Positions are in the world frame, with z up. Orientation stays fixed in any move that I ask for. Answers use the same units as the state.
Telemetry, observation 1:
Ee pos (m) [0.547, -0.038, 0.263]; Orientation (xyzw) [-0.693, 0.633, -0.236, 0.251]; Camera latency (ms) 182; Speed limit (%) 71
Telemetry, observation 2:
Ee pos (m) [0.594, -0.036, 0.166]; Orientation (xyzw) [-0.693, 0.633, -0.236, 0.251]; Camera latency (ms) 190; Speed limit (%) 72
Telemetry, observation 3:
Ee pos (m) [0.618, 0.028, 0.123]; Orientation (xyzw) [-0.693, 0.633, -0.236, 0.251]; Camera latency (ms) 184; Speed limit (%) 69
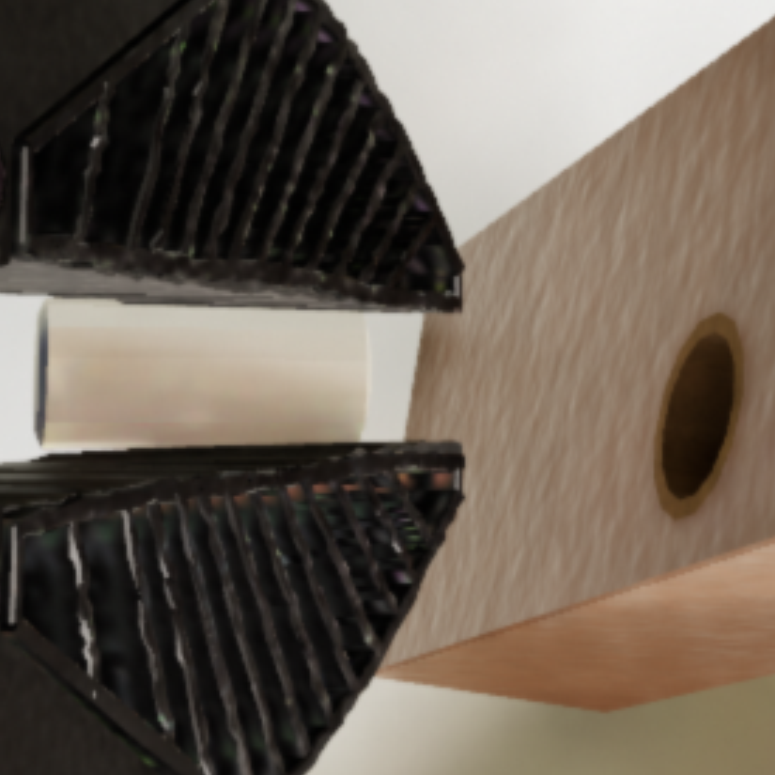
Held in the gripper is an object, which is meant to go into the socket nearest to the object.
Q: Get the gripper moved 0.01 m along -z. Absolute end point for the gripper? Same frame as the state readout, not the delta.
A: [0.618, 0.028, 0.113]

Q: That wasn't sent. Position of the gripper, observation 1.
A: [0.547, -0.038, 0.263]
